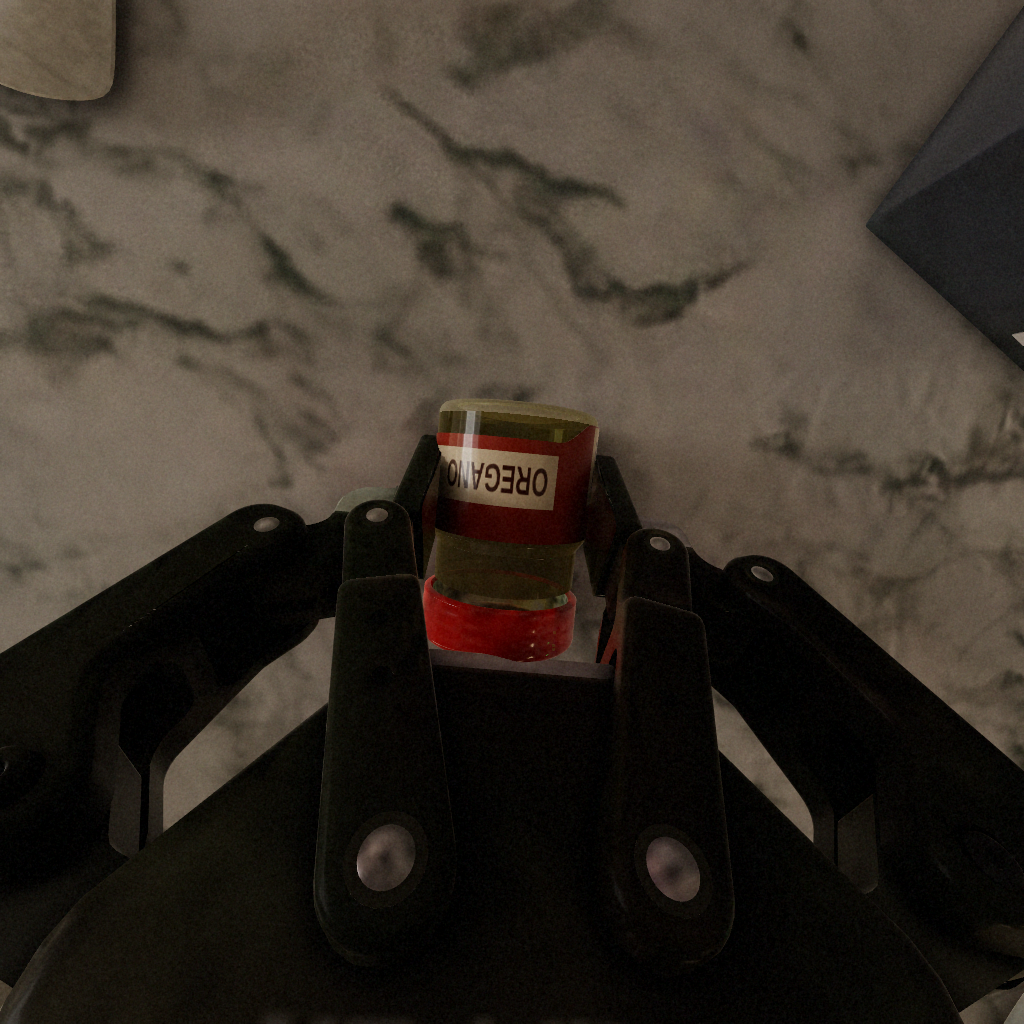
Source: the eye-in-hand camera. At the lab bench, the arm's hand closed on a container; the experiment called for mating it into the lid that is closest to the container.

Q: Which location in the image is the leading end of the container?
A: [503, 577]
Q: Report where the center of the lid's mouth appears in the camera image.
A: [501, 587]
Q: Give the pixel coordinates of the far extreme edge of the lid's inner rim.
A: [503, 570]
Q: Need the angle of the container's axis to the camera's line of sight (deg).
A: 74°
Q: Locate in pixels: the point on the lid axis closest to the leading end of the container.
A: [502, 578]
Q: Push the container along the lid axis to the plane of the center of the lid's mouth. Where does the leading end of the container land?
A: [502, 585]
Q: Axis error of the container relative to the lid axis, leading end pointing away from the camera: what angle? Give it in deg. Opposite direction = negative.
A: 1
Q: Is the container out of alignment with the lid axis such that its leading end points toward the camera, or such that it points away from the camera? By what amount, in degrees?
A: Away, 1°
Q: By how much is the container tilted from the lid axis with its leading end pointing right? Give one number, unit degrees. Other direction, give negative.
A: 1
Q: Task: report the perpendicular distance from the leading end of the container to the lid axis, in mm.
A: 2.1 mm
